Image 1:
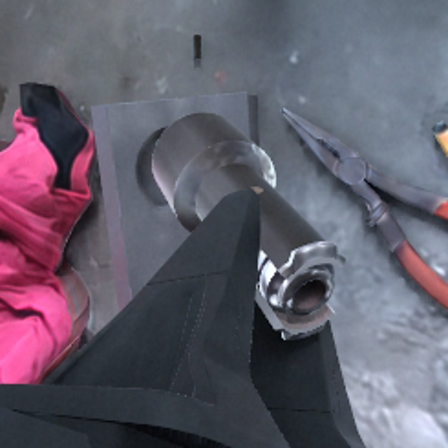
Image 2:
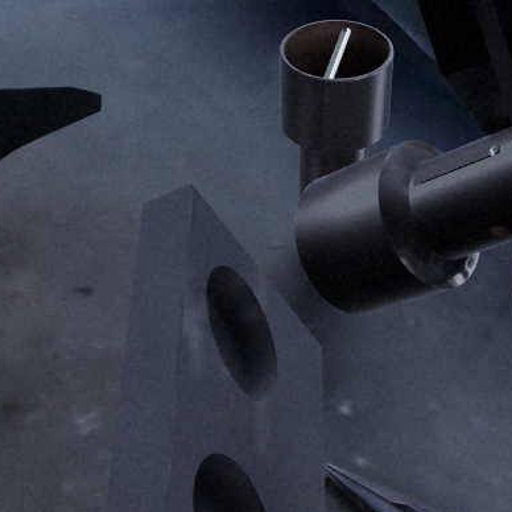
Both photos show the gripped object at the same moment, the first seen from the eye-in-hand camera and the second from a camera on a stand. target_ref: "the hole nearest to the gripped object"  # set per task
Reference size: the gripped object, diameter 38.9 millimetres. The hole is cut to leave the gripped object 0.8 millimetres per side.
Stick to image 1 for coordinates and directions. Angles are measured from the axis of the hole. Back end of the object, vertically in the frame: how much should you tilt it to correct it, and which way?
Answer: 21°, up
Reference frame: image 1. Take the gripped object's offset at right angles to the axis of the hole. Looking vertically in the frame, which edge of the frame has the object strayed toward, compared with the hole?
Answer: The top edge
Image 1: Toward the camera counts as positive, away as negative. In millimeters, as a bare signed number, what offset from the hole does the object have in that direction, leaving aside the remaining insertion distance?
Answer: 11.7
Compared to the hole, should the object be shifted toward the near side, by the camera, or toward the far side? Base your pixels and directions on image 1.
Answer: Toward the far side, 11.7 mm.
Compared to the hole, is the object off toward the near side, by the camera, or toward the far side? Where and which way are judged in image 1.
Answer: Toward the near side, 11.7 mm.
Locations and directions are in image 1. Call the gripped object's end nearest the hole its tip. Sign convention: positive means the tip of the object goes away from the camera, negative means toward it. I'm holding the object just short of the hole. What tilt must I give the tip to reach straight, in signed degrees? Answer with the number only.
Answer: -11
